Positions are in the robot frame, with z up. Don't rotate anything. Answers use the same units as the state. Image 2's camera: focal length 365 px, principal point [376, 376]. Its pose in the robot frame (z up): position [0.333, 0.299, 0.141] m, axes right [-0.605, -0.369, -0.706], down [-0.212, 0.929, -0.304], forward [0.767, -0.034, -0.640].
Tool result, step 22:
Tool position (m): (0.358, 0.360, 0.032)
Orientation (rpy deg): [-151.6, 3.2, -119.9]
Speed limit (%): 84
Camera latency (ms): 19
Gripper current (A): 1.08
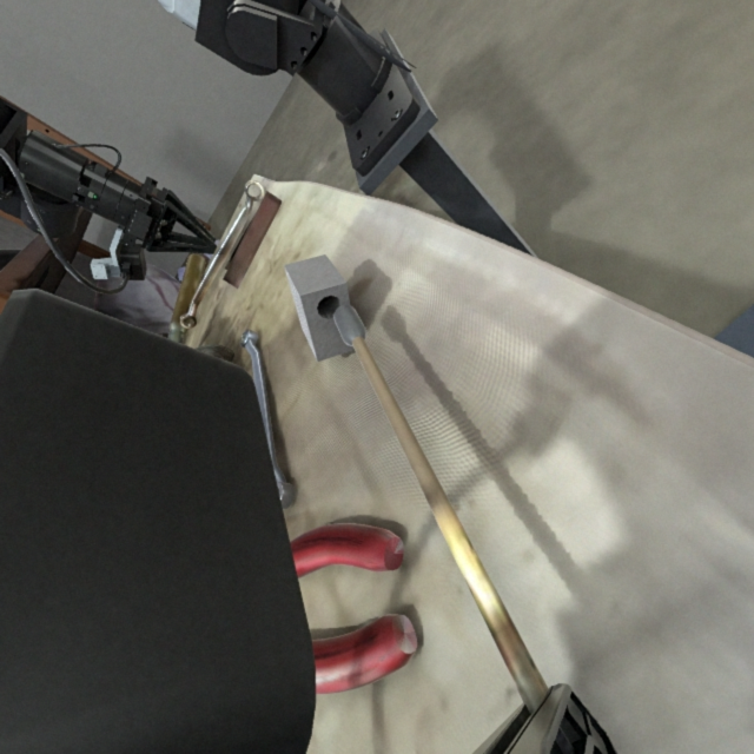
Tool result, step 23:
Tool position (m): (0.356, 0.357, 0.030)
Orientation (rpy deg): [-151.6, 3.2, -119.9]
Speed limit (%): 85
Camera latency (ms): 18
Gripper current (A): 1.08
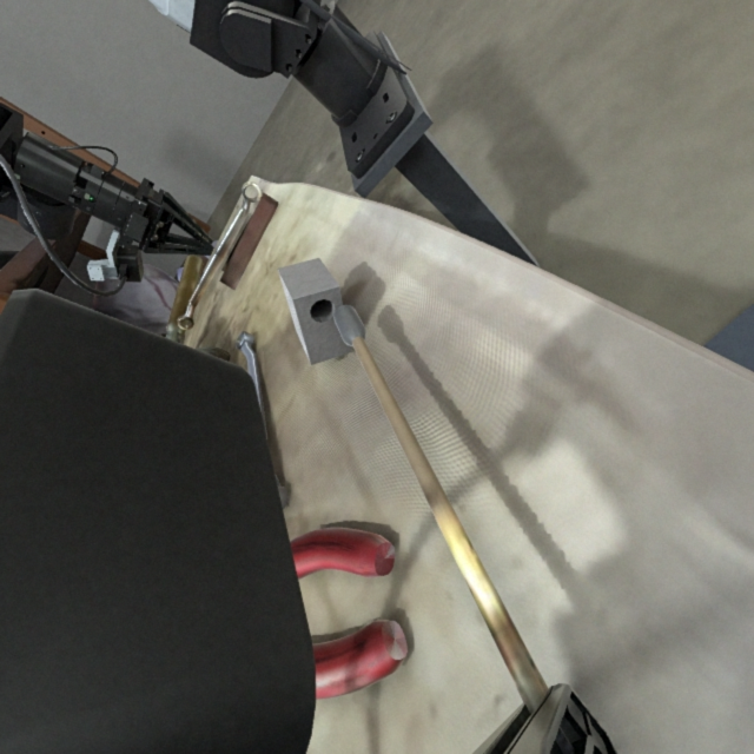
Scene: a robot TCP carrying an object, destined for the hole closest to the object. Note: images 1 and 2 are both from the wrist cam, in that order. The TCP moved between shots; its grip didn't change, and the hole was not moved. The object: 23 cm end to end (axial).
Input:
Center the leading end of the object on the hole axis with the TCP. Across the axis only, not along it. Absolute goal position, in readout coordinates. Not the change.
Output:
(0.359, 0.363, 0.038)
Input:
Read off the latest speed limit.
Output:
85%
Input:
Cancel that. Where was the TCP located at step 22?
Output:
(0.358, 0.360, 0.032)
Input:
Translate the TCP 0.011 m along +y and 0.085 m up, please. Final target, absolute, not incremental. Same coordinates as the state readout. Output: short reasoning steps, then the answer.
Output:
Now at (0.356, 0.357, 0.030)
Move by (0.000, 0.011, 0.085)
x: 0.356 + 0.000 = 0.356
y: 0.357 + 0.011 = 0.368
z: 0.030 + 0.085 = 0.115
Answer: (0.356, 0.368, 0.115)
